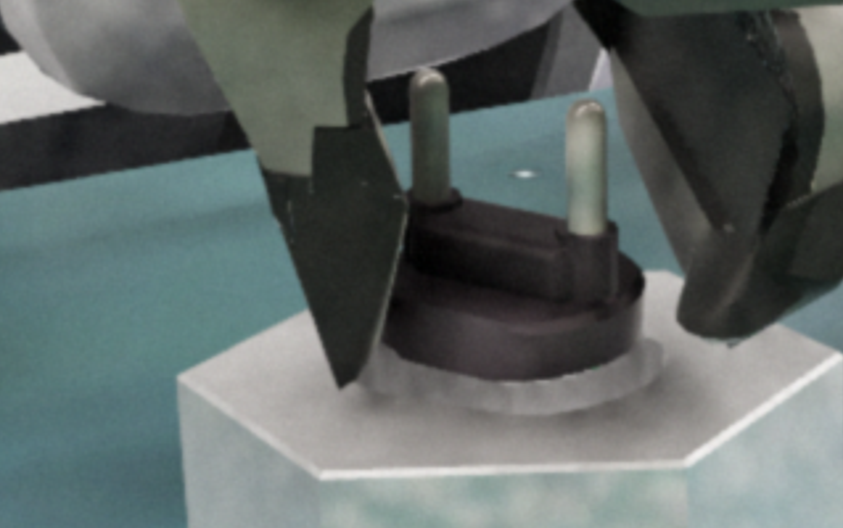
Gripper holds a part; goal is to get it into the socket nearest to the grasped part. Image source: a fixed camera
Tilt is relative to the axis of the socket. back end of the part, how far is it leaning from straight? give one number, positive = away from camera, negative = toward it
-5°

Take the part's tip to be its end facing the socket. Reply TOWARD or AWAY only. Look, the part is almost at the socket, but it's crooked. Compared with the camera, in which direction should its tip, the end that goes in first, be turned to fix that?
TOWARD

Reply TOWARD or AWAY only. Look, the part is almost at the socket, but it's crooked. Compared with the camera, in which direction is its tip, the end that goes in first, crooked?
AWAY
